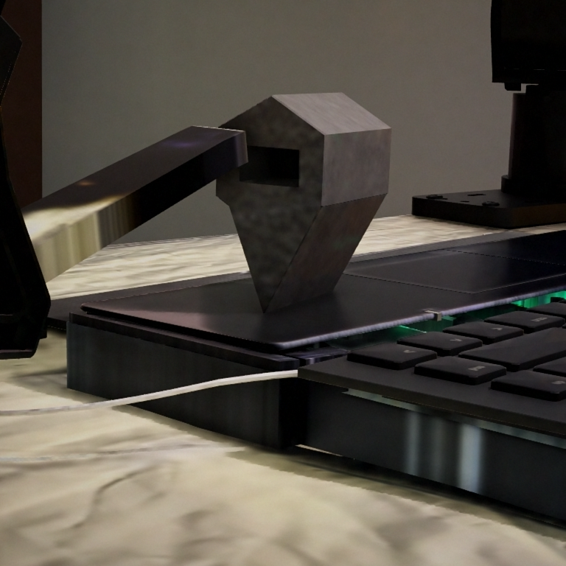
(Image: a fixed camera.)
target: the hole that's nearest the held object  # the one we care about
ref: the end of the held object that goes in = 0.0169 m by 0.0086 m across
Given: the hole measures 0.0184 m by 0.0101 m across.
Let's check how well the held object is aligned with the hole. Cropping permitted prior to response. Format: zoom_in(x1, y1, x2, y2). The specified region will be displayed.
zoom_in(100, 50, 360, 310)
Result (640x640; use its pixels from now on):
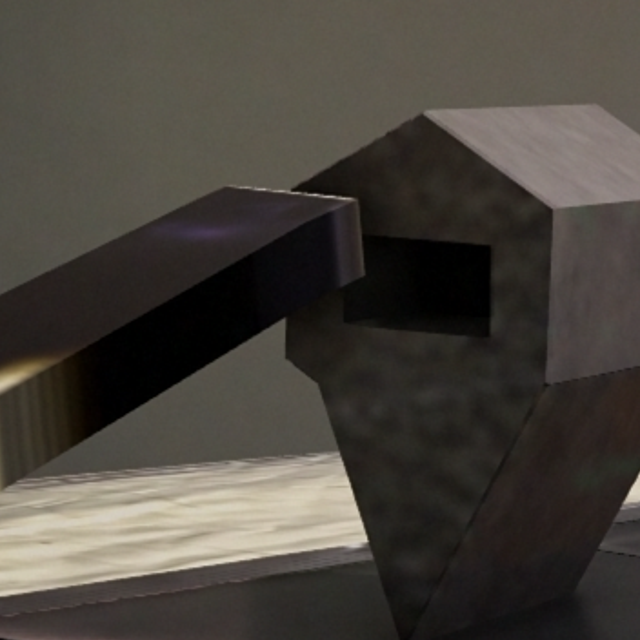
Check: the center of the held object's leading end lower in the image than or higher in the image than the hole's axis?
higher
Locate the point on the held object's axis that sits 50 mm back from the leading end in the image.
[54, 355]
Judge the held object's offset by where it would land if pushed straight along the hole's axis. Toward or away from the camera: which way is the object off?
Away from the camera
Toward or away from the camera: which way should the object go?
Toward the camera
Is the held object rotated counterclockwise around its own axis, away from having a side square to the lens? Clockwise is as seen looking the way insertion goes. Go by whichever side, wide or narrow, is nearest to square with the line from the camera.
no
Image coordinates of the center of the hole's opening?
[416, 285]
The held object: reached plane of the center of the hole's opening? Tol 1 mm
no
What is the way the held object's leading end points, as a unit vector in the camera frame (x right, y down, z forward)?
[0.42, -0.33, 0.85]
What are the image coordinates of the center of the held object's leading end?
[297, 229]
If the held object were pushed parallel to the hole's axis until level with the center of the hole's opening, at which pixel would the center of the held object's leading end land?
[330, 225]
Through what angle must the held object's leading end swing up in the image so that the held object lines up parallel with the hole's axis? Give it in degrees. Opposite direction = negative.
-11
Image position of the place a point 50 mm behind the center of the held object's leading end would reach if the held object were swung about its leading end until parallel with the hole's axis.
[37, 253]
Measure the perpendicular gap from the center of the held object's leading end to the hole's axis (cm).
1.22 cm
